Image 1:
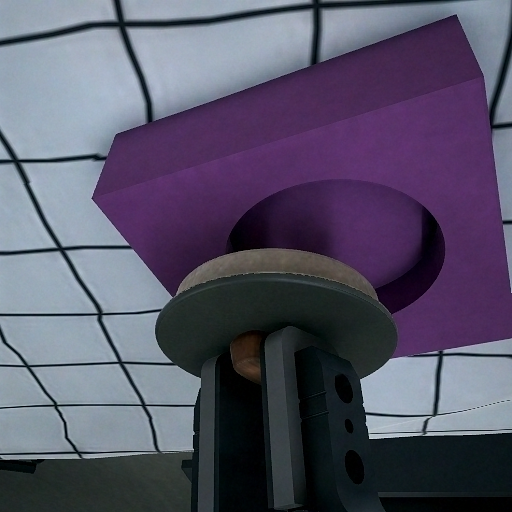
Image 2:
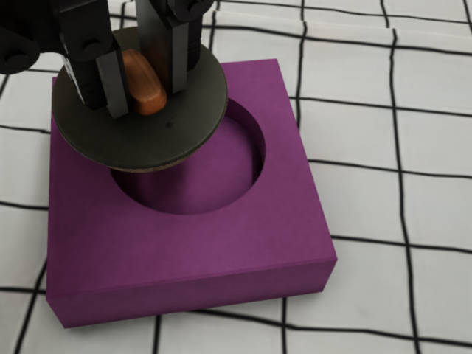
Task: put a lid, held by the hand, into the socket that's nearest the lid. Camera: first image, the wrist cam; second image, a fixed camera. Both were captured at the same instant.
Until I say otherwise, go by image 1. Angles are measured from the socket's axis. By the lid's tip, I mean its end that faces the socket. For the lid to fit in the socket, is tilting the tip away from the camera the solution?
Yes
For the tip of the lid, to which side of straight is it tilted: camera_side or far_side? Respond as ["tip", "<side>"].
["tip", "camera_side"]
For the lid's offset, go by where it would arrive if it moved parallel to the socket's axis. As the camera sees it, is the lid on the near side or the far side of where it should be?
the near side
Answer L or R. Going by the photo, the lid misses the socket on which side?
L
